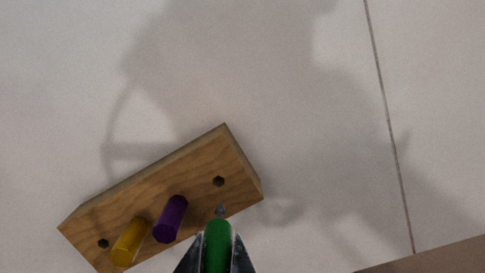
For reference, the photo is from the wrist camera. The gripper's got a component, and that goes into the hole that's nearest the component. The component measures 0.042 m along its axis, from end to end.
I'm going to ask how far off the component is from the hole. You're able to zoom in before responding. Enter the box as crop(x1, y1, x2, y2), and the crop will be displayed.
crop(160, 160, 260, 260)
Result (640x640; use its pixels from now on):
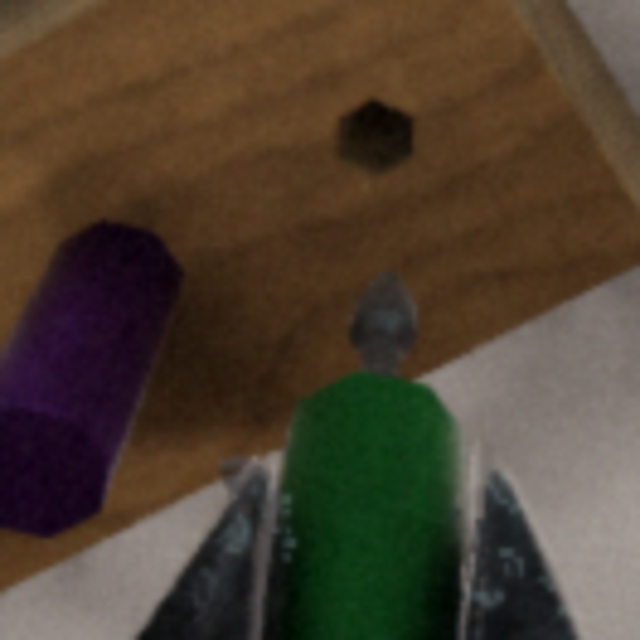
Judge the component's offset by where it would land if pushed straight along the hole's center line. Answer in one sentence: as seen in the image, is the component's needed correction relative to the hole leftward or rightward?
Its needed correction is leftward.
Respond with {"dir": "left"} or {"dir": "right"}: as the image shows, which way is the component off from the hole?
{"dir": "right"}
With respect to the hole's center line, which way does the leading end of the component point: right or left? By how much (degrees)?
Left, 1.1°
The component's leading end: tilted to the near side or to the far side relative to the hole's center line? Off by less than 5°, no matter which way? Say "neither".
Near side
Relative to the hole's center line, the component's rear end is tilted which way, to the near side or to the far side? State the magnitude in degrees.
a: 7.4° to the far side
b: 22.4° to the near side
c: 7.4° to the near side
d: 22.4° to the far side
a
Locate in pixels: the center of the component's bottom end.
(387, 277)
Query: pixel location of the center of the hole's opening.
(375, 138)
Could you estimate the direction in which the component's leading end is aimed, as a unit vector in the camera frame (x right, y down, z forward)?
[-0.02, -0.42, 0.91]
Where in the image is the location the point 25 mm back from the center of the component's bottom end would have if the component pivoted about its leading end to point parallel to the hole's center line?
(361, 507)
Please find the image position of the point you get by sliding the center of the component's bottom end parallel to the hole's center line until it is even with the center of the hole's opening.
(403, 144)
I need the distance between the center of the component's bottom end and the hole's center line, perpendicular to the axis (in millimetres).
2.4 mm
